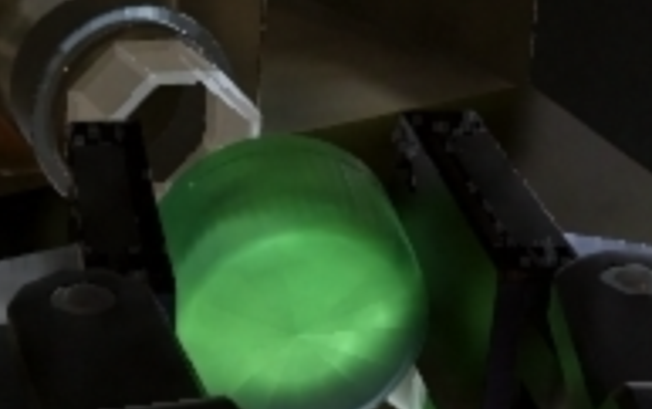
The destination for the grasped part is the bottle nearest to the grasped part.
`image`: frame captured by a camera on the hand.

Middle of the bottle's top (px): [181, 153]
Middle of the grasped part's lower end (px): [269, 247]
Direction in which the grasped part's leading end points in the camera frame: [-0.02, -0.53, 0.85]
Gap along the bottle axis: 24 mm
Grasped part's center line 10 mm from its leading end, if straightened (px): [311, 285]
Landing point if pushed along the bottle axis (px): [185, 173]
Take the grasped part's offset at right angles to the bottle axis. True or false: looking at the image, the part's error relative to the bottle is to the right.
True
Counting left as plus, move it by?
1 mm
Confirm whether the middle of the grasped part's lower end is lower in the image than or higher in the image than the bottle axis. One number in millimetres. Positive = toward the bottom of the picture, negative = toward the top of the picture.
2
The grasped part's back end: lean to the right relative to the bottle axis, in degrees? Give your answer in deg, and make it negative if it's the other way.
-14
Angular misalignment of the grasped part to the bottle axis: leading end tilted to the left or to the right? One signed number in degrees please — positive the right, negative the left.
14
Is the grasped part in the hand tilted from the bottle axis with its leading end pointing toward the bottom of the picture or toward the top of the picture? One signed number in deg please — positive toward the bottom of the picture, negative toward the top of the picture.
-7
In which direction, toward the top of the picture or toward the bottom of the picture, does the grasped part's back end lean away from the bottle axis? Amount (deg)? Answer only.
7 degrees down
